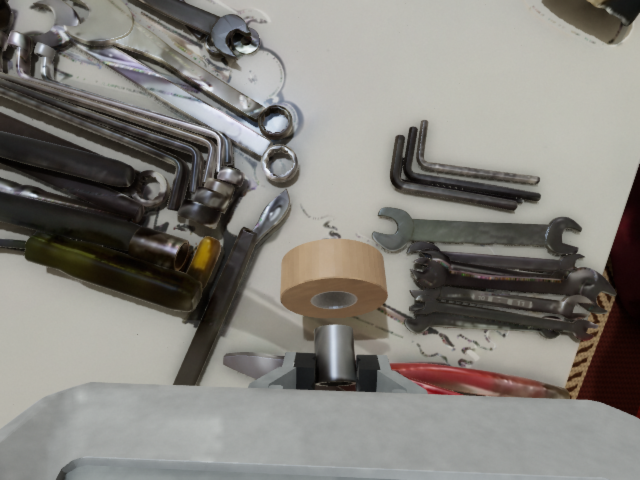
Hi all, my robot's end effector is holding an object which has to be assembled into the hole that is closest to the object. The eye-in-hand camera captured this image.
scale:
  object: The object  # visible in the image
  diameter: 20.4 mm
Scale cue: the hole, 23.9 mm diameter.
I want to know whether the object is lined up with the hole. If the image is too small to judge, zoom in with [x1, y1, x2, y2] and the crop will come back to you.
[250, 230, 400, 380]
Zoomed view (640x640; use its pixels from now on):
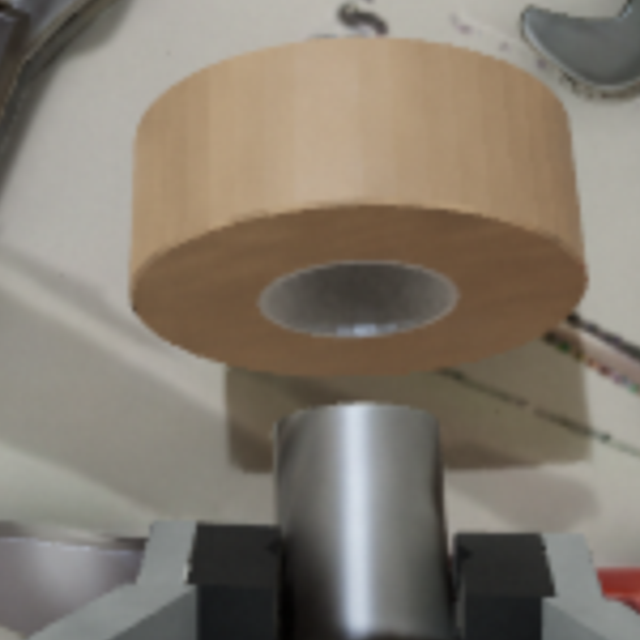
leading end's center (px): [355, 422]
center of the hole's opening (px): [358, 301]
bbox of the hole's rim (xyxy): [266, 263, 451, 335]
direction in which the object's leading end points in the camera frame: [-0.03, -0.90, 0.43]
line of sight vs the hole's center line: 68 degrees
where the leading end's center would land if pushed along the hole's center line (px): [350, 289]
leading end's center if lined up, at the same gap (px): [363, 432]
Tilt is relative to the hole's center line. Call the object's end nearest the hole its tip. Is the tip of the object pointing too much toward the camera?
Yes
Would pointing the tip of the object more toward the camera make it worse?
Yes
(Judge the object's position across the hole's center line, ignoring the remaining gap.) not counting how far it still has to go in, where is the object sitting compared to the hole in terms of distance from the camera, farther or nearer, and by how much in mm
nearer, 3.8 mm
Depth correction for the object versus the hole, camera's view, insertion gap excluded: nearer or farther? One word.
farther
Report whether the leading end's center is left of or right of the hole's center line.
left
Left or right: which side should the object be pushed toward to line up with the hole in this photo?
right
